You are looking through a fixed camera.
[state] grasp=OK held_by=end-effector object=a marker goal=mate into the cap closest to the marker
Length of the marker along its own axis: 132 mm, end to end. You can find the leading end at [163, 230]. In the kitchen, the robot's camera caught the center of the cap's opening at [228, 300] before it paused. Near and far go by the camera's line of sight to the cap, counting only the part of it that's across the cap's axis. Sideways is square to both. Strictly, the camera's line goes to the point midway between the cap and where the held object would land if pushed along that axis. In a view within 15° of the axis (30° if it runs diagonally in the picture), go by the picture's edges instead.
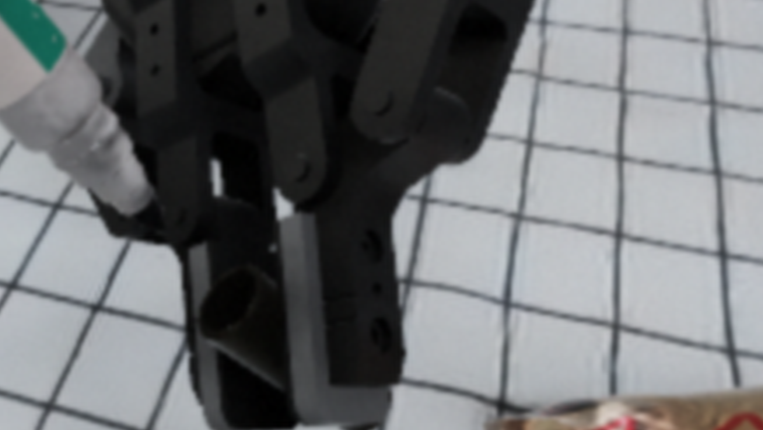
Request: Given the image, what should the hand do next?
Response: Tilt the marker's back end 8° down in the image and 6° away from the camera, pivoting on its leading end. Move the marker 2.8 mm down in the image and 2.3 mm toward the camera. Then slide it straight in.

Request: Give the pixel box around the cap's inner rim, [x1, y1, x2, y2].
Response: [201, 270, 256, 332]

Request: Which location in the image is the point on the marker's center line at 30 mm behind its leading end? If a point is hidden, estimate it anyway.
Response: [53, 105]

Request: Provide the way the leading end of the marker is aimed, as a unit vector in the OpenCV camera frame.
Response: [0.55, 0.58, 0.61]

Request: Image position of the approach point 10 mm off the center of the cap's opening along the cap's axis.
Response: [191, 271]

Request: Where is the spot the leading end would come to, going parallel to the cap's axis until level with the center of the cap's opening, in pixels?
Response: [232, 284]
